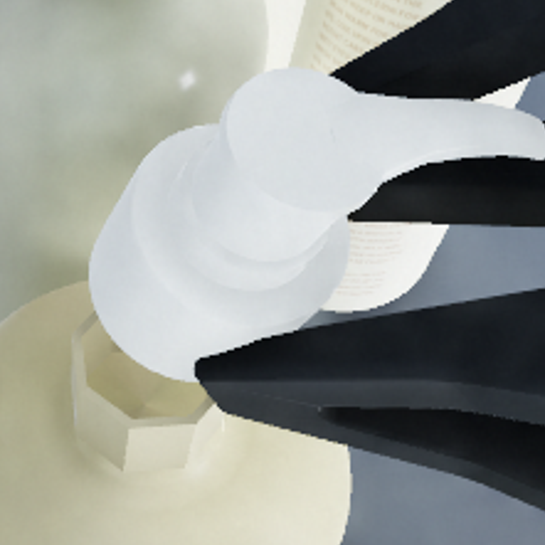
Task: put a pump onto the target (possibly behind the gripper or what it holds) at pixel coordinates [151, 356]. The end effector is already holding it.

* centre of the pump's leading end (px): x=189, y=284
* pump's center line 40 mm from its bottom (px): x=308, y=135
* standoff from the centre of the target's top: 6.6 mm
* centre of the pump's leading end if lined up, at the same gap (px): x=155, y=333
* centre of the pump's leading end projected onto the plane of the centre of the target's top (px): x=185, y=308
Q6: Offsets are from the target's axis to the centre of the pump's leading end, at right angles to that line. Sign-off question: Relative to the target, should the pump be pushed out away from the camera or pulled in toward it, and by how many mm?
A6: In toward the camera, 9.0 mm
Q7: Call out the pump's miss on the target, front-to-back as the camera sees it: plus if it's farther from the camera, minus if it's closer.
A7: +9.0 mm
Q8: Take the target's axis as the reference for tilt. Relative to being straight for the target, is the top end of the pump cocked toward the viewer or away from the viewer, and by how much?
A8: Toward the viewer, 7°
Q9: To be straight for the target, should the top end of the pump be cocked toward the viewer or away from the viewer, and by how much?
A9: Away from the viewer, 7°
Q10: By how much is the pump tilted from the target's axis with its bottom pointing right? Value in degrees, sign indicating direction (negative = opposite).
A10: -13
